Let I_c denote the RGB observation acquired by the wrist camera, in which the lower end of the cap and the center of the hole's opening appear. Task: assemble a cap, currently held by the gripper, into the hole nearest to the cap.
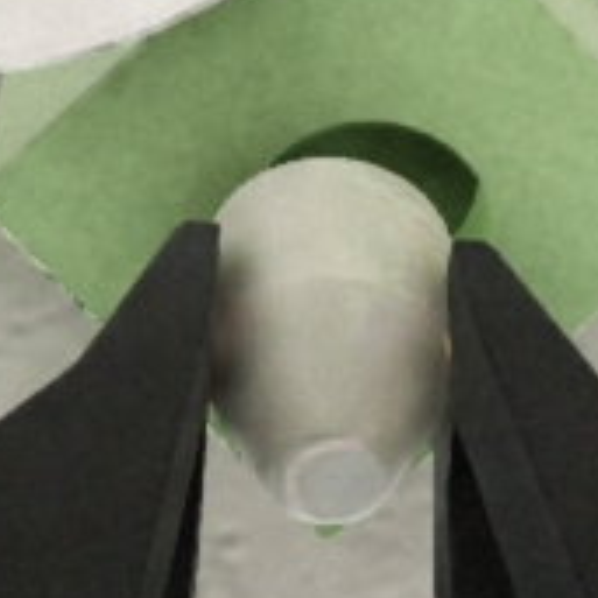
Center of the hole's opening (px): (368, 240)
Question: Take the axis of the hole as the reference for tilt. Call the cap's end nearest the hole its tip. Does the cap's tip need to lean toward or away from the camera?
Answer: It needs to lean away from the camera.
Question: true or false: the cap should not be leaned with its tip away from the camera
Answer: false
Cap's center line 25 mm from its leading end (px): (328, 472)
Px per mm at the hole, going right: 12.5
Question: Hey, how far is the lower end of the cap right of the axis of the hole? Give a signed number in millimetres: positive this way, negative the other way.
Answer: -3.3
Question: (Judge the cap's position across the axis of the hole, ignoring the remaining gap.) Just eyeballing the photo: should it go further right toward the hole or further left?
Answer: It should go further right.
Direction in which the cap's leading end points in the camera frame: [0.05, -0.46, 0.89]
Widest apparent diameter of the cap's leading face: 246 px
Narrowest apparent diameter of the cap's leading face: 198 px
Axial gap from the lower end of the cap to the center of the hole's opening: 3.7 mm
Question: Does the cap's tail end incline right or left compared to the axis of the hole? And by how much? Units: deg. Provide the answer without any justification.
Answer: Left, 2°
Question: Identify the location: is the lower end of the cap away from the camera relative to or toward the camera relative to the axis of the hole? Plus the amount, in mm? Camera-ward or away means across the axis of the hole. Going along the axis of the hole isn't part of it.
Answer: Toward, 0.5 mm
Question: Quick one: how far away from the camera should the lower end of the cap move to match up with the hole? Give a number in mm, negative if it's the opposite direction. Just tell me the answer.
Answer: +0.5
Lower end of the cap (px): (328, 256)
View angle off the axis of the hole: 23°
